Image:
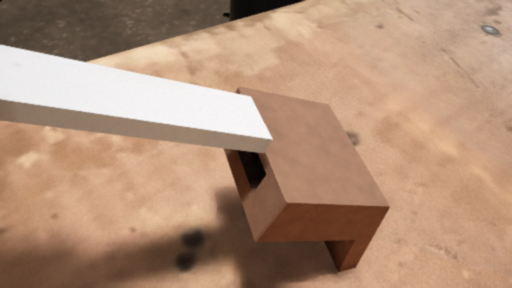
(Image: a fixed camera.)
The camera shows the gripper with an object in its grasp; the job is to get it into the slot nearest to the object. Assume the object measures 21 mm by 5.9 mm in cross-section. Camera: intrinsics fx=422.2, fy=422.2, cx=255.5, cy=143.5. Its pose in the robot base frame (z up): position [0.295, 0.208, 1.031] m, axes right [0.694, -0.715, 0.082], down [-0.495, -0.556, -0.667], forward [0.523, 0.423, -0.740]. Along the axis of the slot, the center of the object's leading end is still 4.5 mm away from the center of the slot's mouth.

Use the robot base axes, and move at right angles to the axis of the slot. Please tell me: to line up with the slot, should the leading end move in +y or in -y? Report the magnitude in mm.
3 mm +y
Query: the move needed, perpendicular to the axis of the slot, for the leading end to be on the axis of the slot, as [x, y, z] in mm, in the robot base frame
[-5.0, 2.9, -13.8]
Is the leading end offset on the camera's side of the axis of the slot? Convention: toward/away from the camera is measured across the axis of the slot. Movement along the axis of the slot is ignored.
yes
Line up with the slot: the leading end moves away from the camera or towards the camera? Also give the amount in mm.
10 mm away
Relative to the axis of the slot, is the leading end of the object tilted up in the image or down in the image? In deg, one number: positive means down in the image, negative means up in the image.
+1
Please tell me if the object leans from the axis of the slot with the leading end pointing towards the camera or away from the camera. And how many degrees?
1 degree away
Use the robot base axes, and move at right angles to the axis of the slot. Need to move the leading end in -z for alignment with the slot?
yes
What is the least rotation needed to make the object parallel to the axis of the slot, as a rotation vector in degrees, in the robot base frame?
[-1, -1, 0]
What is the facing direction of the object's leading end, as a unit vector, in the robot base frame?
[0.80, -0.44, -0.40]
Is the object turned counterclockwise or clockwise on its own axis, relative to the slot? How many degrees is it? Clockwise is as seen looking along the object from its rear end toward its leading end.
3 degrees counterclockwise
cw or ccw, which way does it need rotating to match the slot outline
cw
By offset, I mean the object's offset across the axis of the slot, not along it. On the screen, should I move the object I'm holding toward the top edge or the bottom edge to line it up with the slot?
bottom
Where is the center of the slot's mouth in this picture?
(248, 155)
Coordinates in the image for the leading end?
(257, 123)
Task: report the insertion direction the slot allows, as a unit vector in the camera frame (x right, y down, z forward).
[0.85, 0.10, 0.52]
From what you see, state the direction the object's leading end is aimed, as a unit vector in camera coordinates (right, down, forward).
[0.84, 0.12, 0.53]
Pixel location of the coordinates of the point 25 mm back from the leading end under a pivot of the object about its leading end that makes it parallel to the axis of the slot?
(184, 112)
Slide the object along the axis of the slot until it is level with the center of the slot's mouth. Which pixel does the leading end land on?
(268, 125)
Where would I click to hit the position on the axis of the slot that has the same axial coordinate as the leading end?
(237, 154)
